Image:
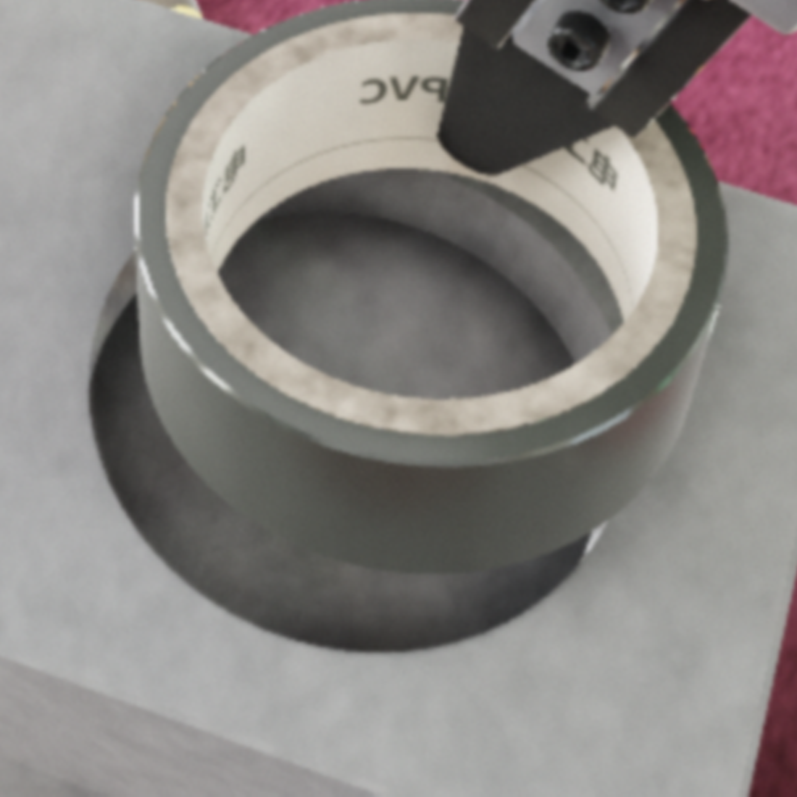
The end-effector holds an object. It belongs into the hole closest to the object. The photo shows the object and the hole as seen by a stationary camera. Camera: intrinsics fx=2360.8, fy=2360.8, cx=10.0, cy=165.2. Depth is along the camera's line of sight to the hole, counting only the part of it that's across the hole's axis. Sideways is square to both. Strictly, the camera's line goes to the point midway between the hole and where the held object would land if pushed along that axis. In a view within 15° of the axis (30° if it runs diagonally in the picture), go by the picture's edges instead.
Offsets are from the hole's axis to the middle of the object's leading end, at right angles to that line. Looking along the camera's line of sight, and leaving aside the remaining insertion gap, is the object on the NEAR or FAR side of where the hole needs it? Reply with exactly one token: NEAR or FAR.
FAR
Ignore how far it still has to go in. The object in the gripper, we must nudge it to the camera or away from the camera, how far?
To the camera, 4 mm.
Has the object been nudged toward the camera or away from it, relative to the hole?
Away from it
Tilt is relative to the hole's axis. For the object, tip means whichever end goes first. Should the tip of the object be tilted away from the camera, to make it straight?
Yes
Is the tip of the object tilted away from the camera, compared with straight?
No
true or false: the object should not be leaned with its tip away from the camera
false
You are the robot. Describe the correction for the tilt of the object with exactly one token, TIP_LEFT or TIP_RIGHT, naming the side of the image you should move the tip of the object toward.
TIP_LEFT
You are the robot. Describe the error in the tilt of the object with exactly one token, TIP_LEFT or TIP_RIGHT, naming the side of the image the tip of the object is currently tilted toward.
TIP_RIGHT
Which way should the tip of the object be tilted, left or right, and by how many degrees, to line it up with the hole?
Left, 7 degrees
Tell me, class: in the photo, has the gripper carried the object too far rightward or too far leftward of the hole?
It has carried it too far rightward.
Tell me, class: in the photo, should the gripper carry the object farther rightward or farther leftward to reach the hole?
It should carry it farther leftward.
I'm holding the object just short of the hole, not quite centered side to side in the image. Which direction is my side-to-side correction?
Leftward.
